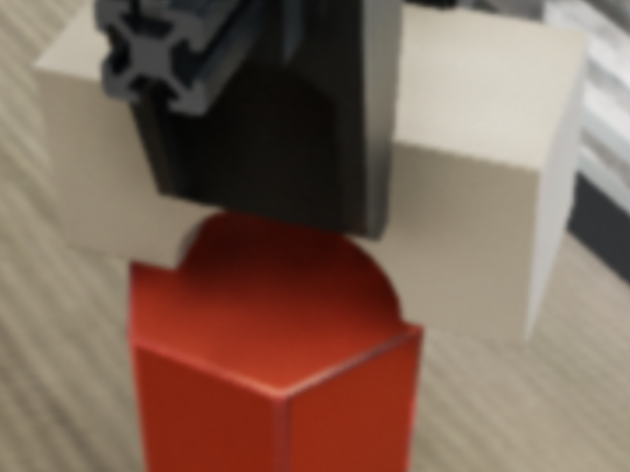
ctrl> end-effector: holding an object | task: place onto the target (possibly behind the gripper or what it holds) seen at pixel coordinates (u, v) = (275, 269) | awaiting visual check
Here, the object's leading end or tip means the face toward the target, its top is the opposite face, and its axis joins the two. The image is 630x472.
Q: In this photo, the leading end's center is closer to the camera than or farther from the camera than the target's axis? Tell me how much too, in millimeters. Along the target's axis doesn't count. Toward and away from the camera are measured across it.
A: 4.8 mm farther

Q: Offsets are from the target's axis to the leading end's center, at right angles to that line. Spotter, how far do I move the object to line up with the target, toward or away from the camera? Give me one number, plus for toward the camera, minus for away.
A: +4.8 mm

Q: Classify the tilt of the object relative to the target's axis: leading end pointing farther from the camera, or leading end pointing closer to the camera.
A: Closer

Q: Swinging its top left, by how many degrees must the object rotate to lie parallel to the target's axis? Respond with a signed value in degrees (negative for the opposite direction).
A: -1

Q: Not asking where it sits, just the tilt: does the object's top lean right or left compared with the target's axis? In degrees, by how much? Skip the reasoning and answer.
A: 1° left

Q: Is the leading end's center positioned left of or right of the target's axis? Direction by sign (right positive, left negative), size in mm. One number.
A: 6.4

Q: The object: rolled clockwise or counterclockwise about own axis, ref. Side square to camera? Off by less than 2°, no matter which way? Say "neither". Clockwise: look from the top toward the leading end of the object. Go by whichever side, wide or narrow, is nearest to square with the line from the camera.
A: Clockwise
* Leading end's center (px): x=323, y=227
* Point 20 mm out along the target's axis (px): x=274, y=159
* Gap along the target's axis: 3.2 mm
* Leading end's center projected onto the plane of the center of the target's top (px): x=322, y=244
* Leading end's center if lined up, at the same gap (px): x=275, y=252
